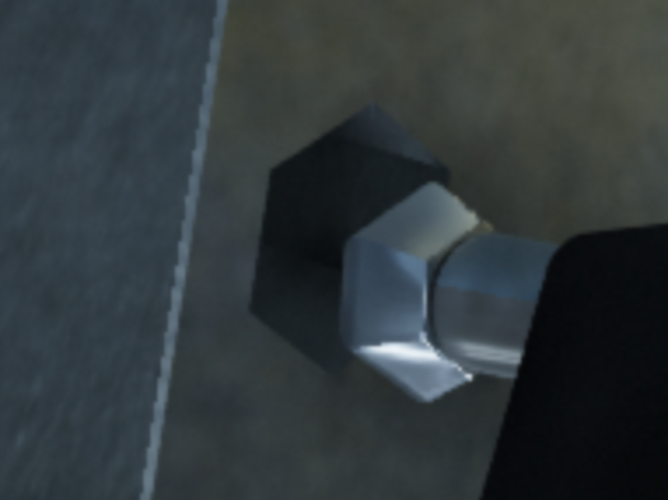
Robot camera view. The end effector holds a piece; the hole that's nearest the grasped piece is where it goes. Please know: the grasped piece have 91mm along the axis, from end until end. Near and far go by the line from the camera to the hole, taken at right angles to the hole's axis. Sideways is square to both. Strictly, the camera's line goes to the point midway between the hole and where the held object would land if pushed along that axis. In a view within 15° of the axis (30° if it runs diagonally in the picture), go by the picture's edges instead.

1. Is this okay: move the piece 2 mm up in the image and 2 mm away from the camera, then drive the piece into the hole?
Not yet. Swing the piece's tail end 6° down in the image and 8° away from the camera, pivoting on its leading end. Then make that move, and slide it straight in.
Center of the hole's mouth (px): (353, 239)
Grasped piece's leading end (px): (395, 285)
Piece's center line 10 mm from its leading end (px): (507, 305)
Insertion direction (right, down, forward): [-0.68, -0.09, 0.73]
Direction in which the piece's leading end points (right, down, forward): [-0.62, 0.06, 0.78]

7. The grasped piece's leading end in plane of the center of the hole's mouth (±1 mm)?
No
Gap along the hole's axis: 7 mm
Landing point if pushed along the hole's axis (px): (317, 257)
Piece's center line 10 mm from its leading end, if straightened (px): (519, 330)
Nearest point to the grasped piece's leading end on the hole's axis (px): (430, 265)
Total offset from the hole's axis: 3 mm
